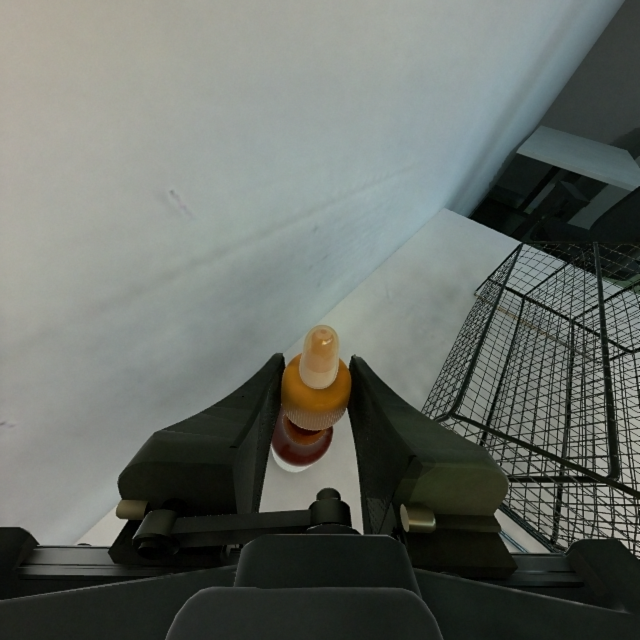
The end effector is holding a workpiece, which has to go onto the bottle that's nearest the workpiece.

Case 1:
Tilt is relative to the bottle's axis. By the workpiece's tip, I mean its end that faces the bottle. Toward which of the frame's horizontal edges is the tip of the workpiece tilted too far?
Toward the bottom edge
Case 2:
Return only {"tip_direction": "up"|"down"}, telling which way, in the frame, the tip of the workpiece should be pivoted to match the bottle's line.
{"tip_direction": "up"}
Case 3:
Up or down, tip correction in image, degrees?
Up 9°
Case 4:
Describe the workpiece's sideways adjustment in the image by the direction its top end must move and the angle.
Right, 4°
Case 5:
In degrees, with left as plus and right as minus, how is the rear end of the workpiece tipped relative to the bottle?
+4°
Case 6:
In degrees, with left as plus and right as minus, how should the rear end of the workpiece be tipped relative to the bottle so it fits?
-4°
